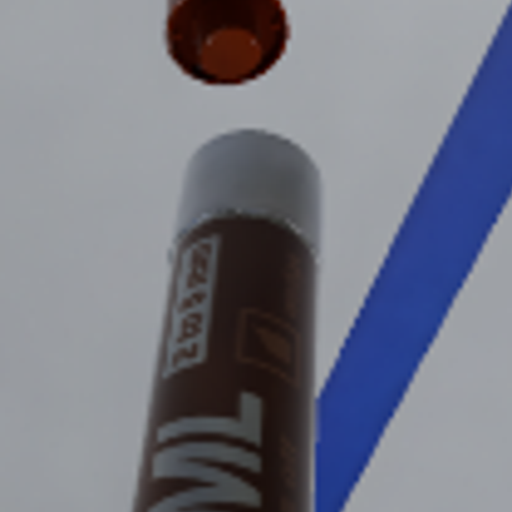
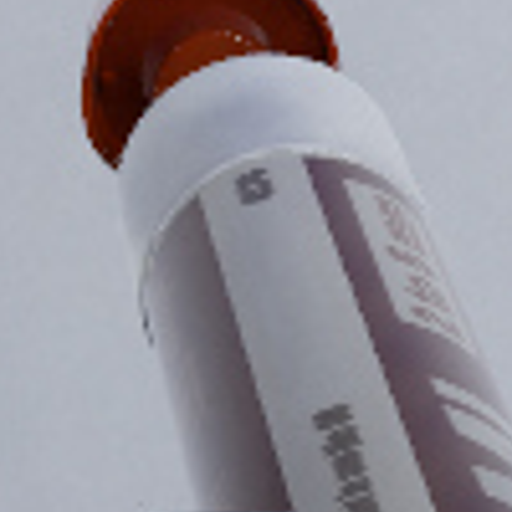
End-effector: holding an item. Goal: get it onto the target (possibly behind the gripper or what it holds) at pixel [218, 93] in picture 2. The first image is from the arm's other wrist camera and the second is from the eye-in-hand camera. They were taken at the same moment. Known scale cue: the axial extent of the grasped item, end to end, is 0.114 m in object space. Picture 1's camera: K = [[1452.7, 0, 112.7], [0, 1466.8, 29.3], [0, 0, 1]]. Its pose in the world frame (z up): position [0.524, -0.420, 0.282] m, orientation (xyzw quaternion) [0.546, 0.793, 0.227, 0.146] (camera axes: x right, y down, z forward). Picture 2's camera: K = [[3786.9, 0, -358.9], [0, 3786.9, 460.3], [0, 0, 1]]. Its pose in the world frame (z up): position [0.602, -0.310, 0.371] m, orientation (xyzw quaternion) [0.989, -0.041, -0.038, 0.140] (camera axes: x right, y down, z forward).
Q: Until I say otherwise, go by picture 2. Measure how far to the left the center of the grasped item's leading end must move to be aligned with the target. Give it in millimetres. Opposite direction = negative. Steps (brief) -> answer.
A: Leading end at (258, 186), target at (218, 93)
Gap along the axis ≈ 31.2 mm
Pushed straight on, it lands at (217, 93)
Its miss has a component of 1.2 px to the left
Scale that way ≈ 14.34 px/mm
Offset = 1.2 / 14.34 = 0.1 mm
So: -0.1
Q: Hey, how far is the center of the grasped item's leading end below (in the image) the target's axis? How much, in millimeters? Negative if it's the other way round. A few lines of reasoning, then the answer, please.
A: Leading end at (258, 186), target at (218, 93)
Gap along the axis ≈ 31.2 mm
Pushed straight on, it lands at (217, 93)
Its miss has a component of 0.2 px toward the top of the picture
Scale that way ≈ 14.06 px/mm
Offset = 0.2 / 14.06 = 0.0 mm
So: 0.0
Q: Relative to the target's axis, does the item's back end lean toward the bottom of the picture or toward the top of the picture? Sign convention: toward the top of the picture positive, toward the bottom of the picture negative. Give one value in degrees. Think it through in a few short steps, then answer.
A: Leading end at (258, 186)
30 mm back along its center line: (324, 382)
If it were straight, that would be at (308, 302)
The difference has a component of 81.5 px toward the bottom of the picture
At about 17.63 px/mm, that's 81.5 / 17.63 = 4.6 mm
Its back end leans asin(4.6 / 30) = 9° that way, so its leading end points toward the top of the picture
So: -9
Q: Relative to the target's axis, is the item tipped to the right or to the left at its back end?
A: Right
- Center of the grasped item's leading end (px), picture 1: (252, 188)
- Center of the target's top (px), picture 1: (230, 54)
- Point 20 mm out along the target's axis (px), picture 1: (243, 136)
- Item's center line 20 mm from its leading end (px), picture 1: (242, 291)
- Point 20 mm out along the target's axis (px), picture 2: (243, 151)
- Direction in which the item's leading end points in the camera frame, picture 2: [0.02, -0.43, 0.90]
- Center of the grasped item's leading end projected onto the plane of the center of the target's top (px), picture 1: (230, 54)
